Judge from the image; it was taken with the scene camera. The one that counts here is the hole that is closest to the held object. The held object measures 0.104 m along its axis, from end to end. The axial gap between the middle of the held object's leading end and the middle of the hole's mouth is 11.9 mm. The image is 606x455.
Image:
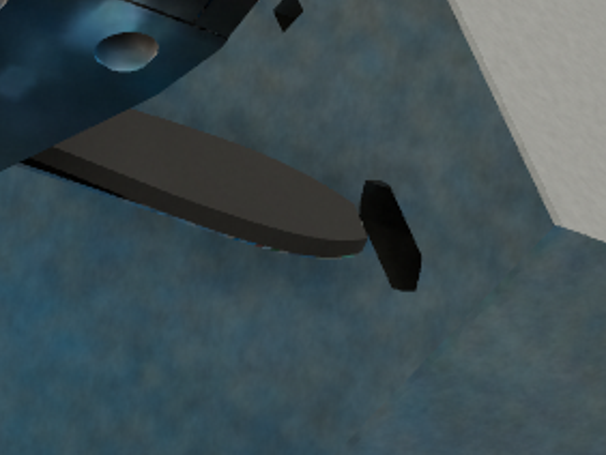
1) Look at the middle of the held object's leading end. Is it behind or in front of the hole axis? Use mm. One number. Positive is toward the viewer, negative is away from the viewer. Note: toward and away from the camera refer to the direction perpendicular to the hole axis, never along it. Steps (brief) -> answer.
Leading end at (353, 230), hole at (390, 235)
Gap along the axis ≈ 11.9 mm
Pushed straight in, it lands at (458, 267)
Its miss has a component of 75.1 px toward the viewer
Scale that way ≈ 8.03 px/mm
Offset = 75.1 / 8.03 = 9.4 mm
=> 9.4
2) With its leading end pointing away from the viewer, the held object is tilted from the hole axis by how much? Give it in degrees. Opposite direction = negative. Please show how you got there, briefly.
Leading end at (353, 230)
20 mm back along its center line: (159, 165)
If it were straight, that would be at (170, 165)
The difference has a component of 10.7 px away from the viewer
At about 7.99 px/mm, that's 10.7 / 7.99 = 1.3 mm
Its back end leans asin(1.3 / 20) = 4° that way, so its leading end points toward the viewer
=> -4
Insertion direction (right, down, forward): [0.74, 0.27, 0.62]
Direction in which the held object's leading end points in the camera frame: [0.78, 0.27, 0.57]
